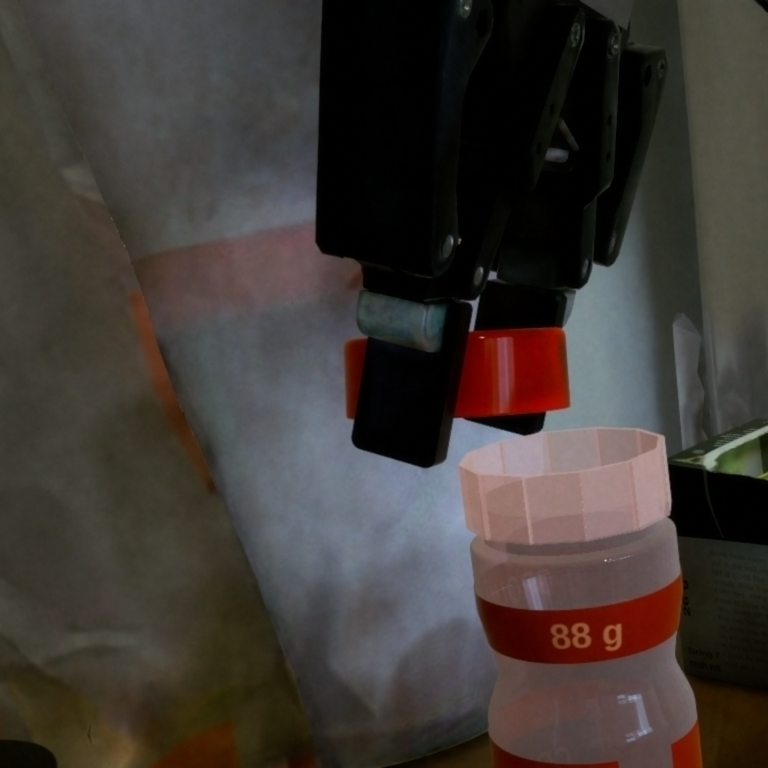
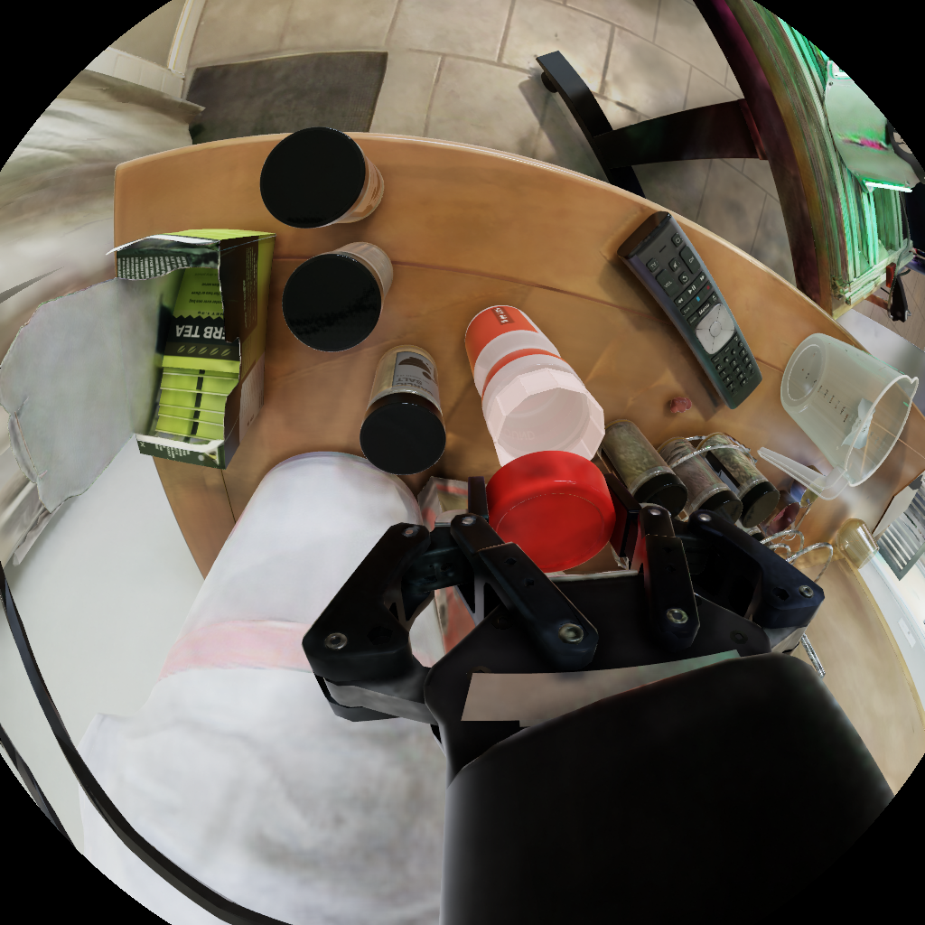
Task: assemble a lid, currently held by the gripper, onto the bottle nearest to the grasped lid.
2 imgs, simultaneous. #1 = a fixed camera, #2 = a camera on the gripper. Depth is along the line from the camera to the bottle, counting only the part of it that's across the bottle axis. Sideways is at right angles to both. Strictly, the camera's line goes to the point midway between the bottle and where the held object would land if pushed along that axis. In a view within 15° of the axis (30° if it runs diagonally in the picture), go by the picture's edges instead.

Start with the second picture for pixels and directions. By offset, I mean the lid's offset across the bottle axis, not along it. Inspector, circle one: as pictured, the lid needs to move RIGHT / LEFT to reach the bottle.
Right
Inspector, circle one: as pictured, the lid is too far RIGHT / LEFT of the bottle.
Left
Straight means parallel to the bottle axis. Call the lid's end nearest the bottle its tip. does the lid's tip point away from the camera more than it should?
yes
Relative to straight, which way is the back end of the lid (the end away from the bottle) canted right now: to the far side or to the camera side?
Camera side
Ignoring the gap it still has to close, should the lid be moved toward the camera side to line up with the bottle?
Yes
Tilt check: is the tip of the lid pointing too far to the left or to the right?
right
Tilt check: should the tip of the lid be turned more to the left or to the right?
left
